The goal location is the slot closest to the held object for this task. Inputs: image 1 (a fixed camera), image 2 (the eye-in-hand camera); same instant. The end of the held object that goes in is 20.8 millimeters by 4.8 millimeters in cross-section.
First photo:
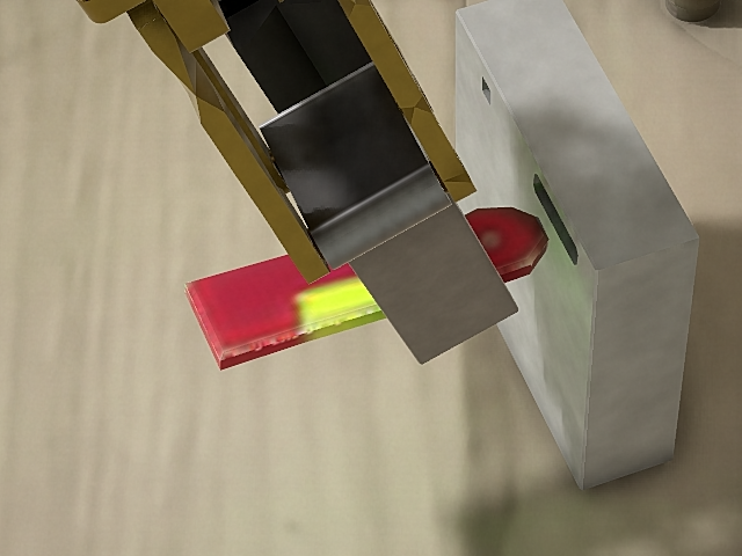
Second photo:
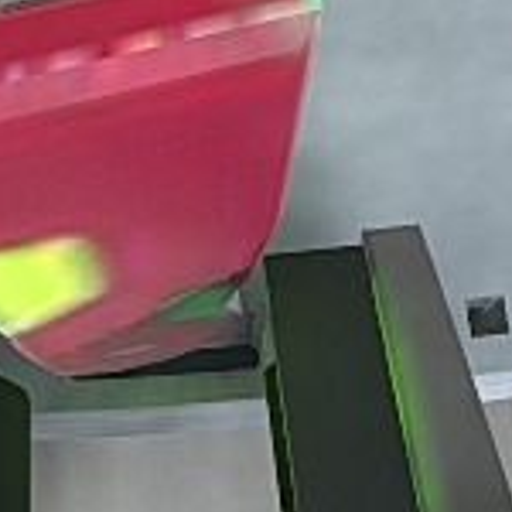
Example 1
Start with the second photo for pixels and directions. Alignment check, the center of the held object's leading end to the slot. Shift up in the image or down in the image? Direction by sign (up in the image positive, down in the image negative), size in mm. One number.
+0.5
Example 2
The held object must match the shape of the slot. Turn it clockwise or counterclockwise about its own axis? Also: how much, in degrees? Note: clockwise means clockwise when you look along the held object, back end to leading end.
Clockwise, 10.6 degrees
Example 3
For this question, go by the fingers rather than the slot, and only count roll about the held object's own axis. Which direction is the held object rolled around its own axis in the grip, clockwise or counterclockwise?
Counterclockwise
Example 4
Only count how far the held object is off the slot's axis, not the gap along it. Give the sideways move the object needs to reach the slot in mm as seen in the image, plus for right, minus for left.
+2.1 mm
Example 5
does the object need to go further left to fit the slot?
no
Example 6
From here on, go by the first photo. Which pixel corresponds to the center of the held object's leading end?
(543, 230)
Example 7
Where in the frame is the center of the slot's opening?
(555, 219)
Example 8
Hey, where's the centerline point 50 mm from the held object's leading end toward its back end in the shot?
(306, 298)
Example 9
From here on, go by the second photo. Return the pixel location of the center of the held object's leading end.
(144, 344)
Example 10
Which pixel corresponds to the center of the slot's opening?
(165, 346)
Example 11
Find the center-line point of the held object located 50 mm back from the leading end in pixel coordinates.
(87, 205)
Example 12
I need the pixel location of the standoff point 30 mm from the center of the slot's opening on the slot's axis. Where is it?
(147, 267)
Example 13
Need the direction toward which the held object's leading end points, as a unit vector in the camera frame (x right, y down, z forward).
[-0.02, 0.39, 0.92]
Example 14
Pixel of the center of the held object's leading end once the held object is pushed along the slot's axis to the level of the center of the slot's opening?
(146, 350)
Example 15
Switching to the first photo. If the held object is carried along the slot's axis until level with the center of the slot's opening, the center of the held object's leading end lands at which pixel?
(559, 225)
